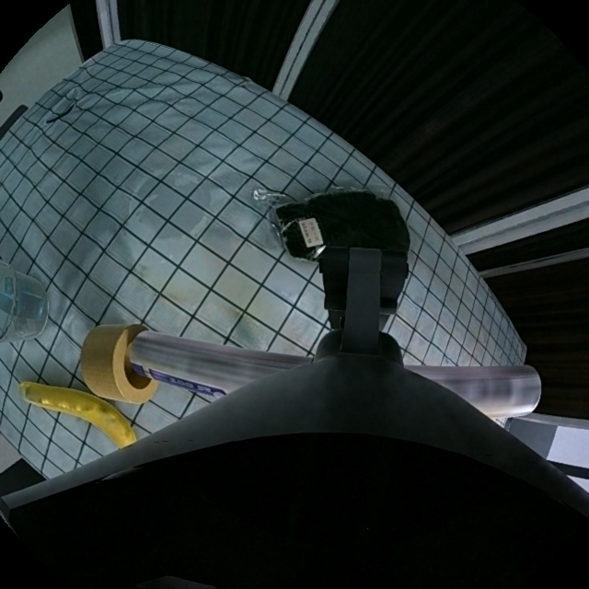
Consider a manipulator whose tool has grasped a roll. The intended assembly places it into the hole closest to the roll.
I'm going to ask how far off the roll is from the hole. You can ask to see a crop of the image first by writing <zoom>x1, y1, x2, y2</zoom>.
<zoom>80, 250, 280, 450</zoom>
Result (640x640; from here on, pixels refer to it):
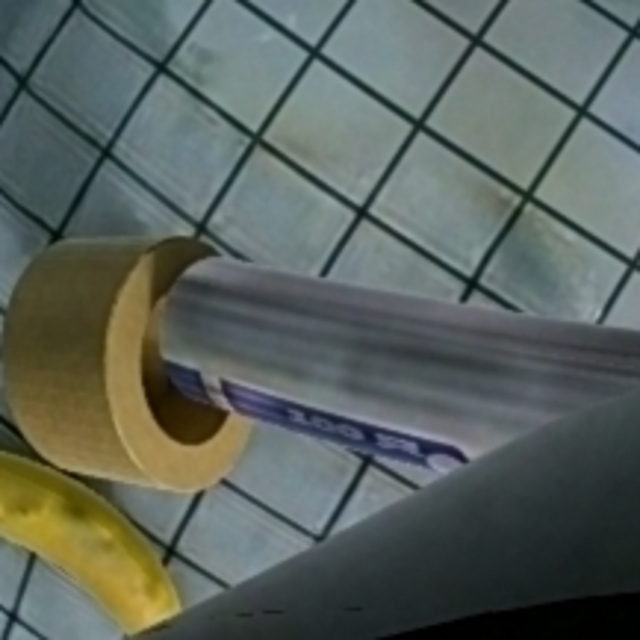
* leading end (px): x=205, y=327
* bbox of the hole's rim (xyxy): [140, 283, 238, 446]
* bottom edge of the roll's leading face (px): x=197, y=394
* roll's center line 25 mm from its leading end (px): x=273, y=346
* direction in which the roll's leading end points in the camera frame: [-0.98, -0.07, 0.21]
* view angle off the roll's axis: 46 degrees
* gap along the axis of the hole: 4 mm
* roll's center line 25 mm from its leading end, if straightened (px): x=281, y=329
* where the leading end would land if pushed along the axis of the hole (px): x=194, y=326
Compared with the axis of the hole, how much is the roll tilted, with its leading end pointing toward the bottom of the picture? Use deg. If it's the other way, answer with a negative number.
-10
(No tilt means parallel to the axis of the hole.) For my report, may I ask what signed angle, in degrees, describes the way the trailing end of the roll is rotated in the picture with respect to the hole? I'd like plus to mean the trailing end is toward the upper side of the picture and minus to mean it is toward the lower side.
-10°
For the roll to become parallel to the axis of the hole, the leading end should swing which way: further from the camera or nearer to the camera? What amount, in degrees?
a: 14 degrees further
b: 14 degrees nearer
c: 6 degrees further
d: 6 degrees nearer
d
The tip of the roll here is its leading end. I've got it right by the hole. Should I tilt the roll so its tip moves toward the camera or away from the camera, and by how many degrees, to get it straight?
Tip toward the camera, 6°
